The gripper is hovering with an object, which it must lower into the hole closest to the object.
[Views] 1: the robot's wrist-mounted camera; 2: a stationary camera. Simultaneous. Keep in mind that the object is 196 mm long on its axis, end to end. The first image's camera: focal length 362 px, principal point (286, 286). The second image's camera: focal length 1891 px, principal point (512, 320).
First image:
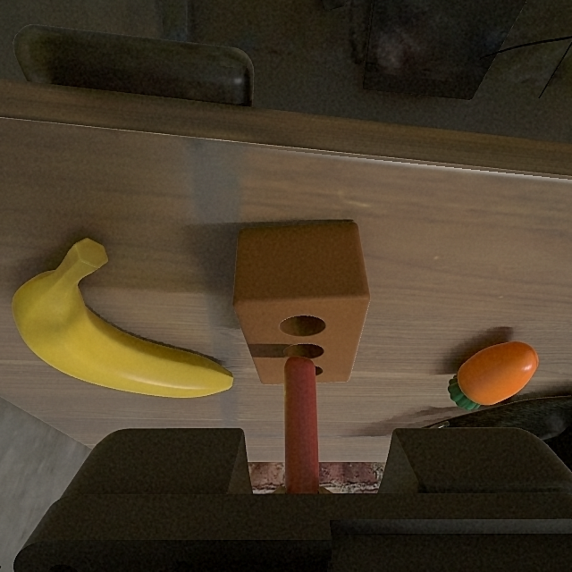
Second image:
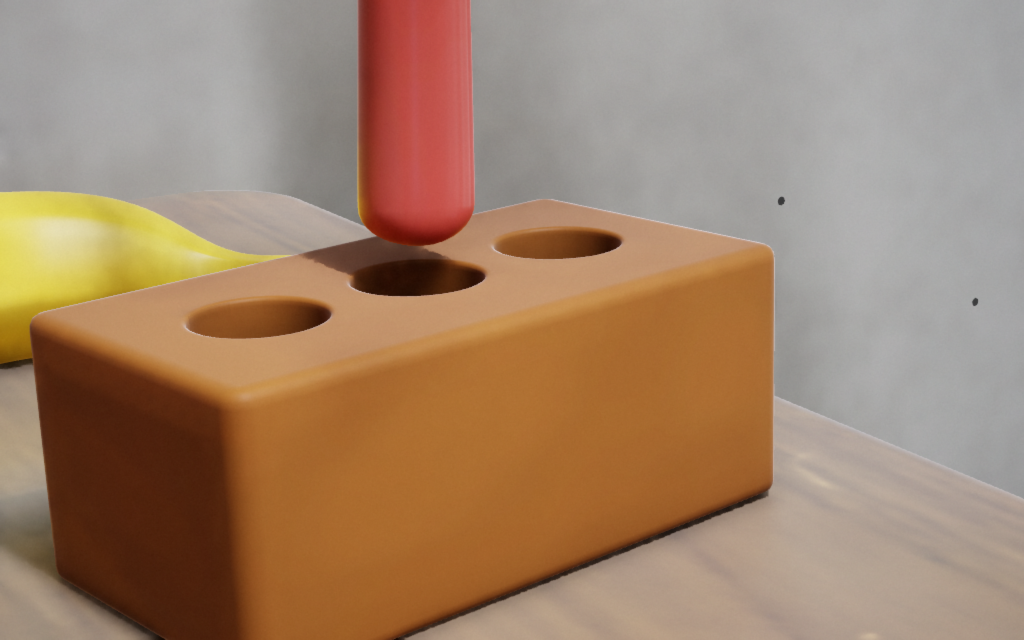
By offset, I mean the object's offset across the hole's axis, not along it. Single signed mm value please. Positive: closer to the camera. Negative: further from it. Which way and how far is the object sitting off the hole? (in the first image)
2.0
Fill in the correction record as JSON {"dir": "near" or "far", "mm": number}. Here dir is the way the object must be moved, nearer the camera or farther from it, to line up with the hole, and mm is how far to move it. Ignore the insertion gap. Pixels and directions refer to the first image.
{"dir": "far", "mm": 2.0}
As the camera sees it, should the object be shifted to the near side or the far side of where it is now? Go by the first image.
the far side
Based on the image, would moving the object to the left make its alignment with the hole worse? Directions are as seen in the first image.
Yes
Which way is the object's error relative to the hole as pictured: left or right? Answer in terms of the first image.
Left
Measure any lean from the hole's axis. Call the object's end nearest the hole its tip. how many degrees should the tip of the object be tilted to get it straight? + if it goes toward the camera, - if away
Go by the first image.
+4°
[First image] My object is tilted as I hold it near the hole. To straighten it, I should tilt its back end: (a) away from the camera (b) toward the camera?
a
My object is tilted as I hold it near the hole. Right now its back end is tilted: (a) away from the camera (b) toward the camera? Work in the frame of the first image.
b
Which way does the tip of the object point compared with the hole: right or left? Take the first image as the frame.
Right
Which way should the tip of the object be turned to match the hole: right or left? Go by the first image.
Left
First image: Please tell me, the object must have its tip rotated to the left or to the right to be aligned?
To the left.
